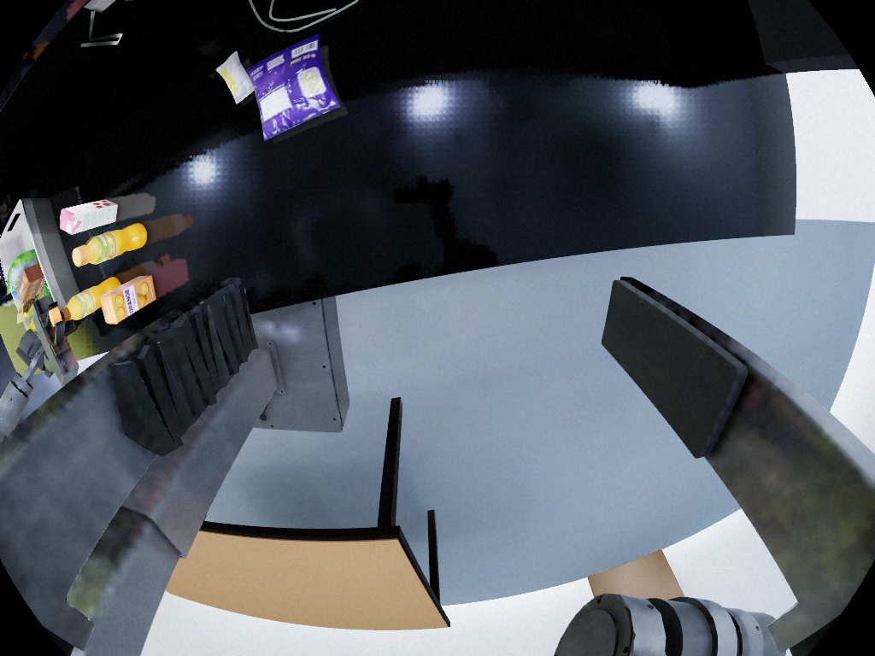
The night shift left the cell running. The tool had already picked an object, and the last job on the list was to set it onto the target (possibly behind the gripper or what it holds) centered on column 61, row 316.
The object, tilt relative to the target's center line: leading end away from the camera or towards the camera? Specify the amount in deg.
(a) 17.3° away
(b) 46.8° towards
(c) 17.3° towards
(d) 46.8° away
c
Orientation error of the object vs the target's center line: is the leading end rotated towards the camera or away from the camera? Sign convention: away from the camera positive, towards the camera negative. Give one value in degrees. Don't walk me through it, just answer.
-17.3
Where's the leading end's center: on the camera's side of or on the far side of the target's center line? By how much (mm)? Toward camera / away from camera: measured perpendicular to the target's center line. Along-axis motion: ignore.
Unclear from this view: probably between 15.0 mm to the camera's side and 4.0 mm to the far side. A closer look or another angle would help.
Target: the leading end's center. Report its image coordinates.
(59, 314)
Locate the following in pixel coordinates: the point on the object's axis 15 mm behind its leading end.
(52, 318)
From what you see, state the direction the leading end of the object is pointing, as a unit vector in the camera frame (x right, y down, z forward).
[0.26, -0.38, 0.89]
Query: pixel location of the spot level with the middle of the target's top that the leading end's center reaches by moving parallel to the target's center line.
(61, 313)
